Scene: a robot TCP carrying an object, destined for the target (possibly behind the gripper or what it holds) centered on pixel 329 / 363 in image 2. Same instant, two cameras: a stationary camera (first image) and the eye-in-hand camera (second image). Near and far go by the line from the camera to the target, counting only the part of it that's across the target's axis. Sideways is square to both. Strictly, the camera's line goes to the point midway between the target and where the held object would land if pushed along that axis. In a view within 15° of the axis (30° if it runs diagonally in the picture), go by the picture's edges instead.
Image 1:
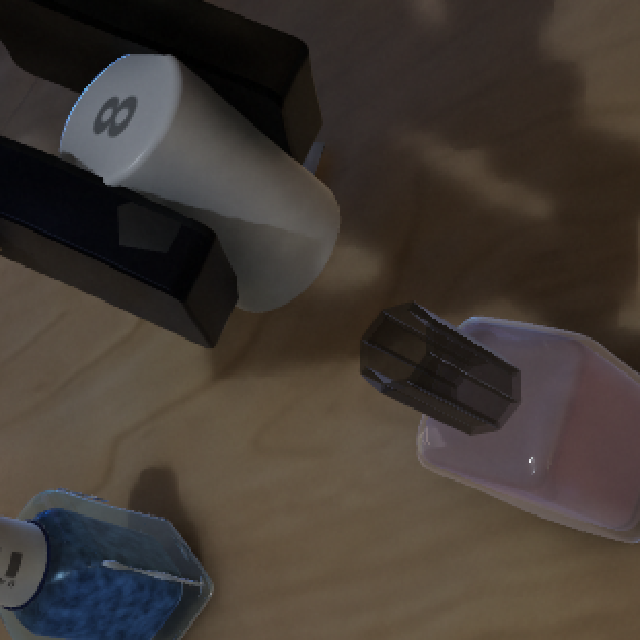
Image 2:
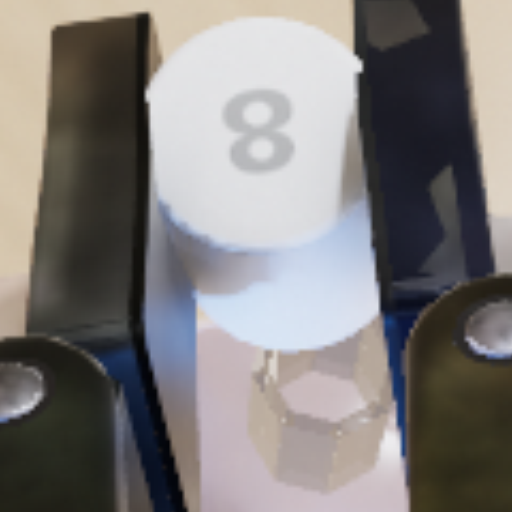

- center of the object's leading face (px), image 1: (279, 245)
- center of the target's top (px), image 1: (396, 347)
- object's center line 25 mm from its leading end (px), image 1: (131, 129)
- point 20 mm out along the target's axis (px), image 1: (304, 297)
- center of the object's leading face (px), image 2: (294, 240)
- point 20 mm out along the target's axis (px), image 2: (338, 304)
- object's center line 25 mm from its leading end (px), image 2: (262, 142)
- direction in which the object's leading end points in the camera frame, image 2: [0.00, 0.29, 0.96]
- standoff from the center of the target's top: 29.6 mm
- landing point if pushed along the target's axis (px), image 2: (285, 335)
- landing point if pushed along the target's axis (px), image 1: (420, 326)
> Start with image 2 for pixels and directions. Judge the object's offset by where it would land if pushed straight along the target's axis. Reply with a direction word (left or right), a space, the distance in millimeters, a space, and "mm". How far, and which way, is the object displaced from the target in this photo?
left 3.9 mm
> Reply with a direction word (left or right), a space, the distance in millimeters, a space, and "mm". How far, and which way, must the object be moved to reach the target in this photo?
right 3.9 mm
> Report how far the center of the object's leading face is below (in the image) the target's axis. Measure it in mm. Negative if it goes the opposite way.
-2.4
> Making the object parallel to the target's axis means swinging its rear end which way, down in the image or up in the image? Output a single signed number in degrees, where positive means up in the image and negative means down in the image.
1
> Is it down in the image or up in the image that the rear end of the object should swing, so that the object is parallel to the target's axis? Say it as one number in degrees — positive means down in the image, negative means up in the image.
-1
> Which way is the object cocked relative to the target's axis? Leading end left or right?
right
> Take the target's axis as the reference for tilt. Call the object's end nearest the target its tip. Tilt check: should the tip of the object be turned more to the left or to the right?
left
